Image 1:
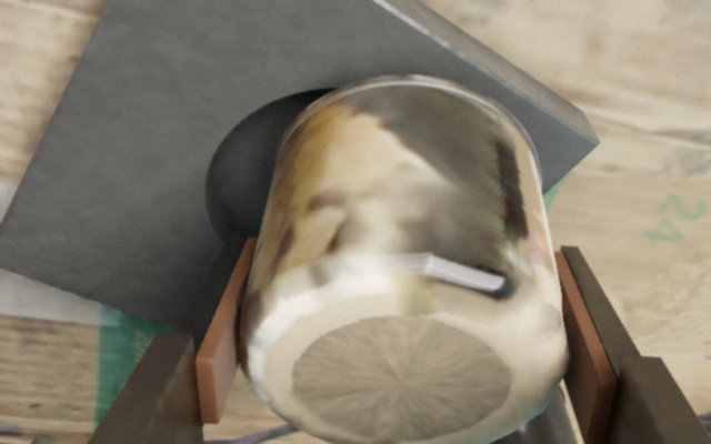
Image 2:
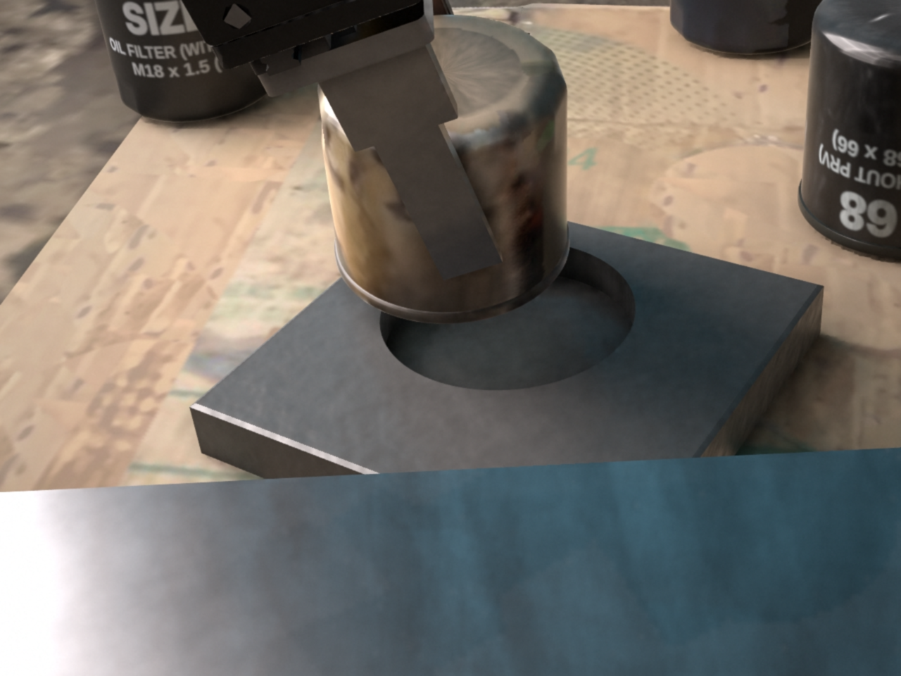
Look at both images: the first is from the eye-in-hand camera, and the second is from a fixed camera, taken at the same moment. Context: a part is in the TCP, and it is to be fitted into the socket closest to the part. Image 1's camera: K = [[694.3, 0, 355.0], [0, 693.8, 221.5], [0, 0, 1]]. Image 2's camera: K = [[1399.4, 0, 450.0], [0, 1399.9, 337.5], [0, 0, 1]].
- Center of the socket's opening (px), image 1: [336, 200]
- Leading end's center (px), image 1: [404, 184]
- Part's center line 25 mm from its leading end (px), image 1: [402, 254]
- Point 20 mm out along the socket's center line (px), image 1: [339, 250]
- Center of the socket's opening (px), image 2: [506, 310]
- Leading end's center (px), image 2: [452, 248]
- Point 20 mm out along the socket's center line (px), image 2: [501, 251]
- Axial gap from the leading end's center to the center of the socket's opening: 11.3 mm
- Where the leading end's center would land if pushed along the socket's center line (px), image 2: [455, 280]
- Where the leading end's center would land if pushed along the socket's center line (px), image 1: [399, 158]

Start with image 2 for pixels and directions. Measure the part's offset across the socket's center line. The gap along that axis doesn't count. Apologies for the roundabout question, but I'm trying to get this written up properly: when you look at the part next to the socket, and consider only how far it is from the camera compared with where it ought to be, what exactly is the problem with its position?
It's too far from the camera

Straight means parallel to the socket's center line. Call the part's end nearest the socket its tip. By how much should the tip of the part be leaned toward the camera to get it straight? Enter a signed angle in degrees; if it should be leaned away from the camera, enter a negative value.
7°

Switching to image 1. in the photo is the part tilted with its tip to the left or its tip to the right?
right

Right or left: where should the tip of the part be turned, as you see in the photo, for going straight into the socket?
left
